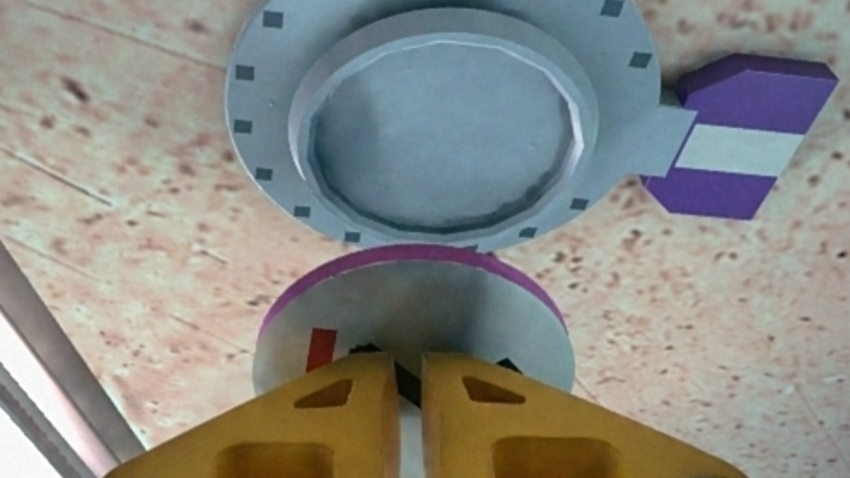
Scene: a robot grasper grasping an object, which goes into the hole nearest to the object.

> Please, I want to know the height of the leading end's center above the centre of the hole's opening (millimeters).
30.8
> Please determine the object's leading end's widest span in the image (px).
312
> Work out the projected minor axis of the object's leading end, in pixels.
215
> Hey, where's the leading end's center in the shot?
[412, 359]
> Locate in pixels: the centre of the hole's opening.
[443, 152]
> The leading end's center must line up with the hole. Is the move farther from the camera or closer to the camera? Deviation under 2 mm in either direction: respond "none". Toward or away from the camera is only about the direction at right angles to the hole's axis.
closer
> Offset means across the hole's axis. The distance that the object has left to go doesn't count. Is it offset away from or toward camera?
Away
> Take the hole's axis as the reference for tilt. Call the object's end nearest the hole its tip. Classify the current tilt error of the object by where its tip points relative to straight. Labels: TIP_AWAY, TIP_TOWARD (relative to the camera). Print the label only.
TIP_AWAY
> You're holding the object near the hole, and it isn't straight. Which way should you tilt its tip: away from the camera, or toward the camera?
toward
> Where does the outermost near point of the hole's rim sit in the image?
[438, 43]
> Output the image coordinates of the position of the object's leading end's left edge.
[257, 368]
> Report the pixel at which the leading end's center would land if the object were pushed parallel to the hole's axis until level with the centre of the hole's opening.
[405, 181]
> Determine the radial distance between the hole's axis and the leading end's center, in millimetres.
8.9
